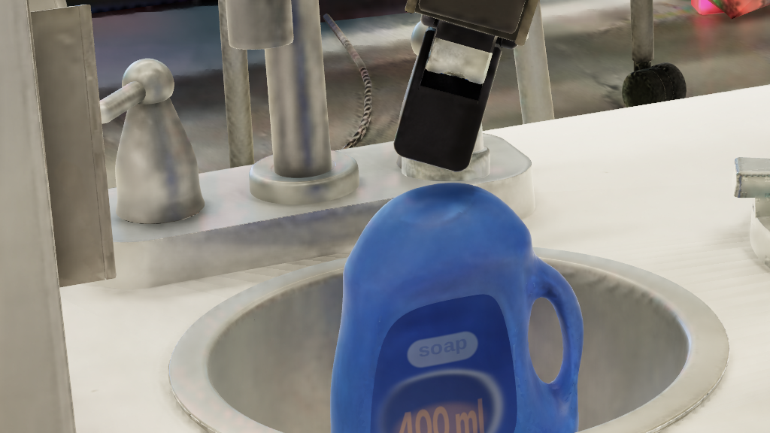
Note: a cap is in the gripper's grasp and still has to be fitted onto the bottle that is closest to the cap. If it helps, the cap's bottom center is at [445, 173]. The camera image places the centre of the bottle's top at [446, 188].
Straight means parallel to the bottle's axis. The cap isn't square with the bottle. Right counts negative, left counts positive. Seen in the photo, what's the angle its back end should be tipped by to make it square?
3°
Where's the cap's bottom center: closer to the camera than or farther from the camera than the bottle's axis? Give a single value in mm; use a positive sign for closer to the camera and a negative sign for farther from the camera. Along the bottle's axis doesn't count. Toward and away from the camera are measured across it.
-4
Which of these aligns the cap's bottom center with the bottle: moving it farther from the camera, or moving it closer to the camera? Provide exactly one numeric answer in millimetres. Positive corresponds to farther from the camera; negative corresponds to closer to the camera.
-4
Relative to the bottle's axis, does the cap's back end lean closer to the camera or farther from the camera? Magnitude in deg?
9° farther
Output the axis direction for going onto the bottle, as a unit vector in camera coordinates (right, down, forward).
[0.06, 0.94, 0.35]
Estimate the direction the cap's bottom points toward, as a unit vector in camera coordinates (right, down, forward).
[0.00, 0.98, 0.20]
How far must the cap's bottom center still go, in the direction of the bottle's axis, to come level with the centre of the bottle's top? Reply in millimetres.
3 mm
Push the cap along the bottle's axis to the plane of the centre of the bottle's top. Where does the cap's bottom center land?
[446, 183]
